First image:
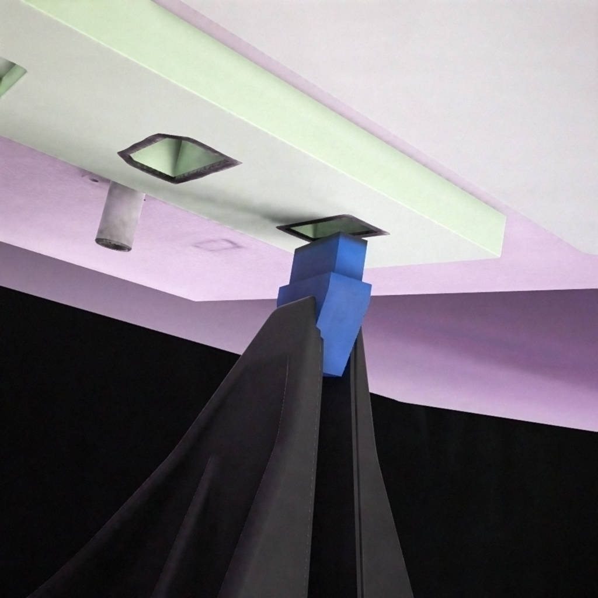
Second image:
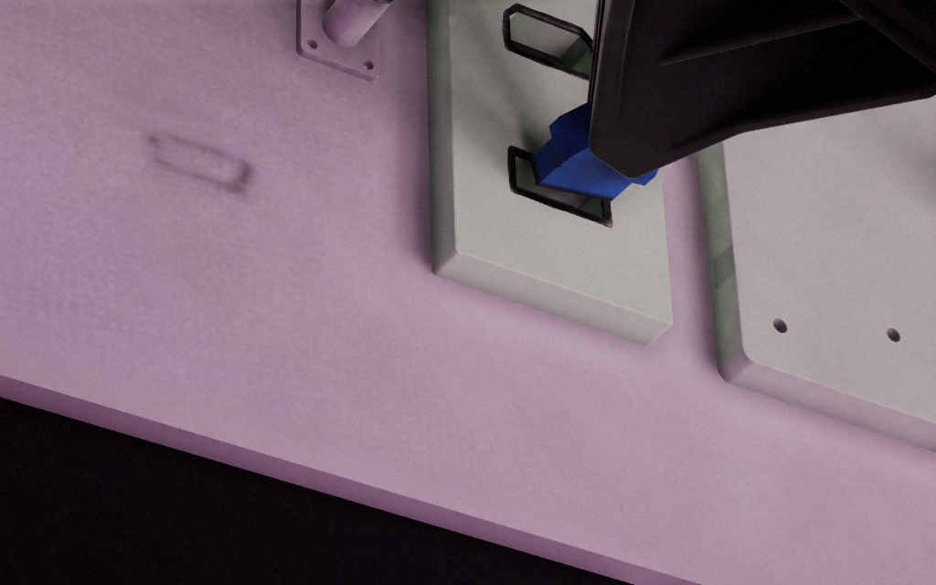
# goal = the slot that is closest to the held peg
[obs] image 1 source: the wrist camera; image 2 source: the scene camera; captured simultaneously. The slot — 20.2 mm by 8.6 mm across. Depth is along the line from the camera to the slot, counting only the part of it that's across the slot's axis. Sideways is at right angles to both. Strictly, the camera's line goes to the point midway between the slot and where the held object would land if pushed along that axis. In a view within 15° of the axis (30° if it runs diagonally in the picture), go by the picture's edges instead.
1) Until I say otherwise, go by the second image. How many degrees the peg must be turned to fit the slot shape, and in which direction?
11° clockwise
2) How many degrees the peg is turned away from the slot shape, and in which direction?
11° counterclockwise
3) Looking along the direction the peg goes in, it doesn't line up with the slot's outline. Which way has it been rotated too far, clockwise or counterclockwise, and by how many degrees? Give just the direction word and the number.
counterclockwise 11
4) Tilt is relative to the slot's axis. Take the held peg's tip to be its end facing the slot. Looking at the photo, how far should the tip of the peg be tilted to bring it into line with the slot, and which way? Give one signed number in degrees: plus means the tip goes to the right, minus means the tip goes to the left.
3°
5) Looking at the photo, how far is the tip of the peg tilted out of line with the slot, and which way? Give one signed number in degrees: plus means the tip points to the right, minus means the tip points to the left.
-3°
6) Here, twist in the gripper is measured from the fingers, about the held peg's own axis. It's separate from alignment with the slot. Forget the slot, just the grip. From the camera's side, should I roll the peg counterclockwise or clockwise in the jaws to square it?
clockwise
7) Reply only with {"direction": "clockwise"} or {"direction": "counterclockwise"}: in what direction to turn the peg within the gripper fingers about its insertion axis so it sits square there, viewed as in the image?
{"direction": "clockwise"}
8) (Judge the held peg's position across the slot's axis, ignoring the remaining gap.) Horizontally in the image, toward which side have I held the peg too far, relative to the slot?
The right.
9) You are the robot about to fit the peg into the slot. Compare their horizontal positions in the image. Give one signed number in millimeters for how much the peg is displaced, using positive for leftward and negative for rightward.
-0.6 mm
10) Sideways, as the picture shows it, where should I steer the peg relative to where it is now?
Further left
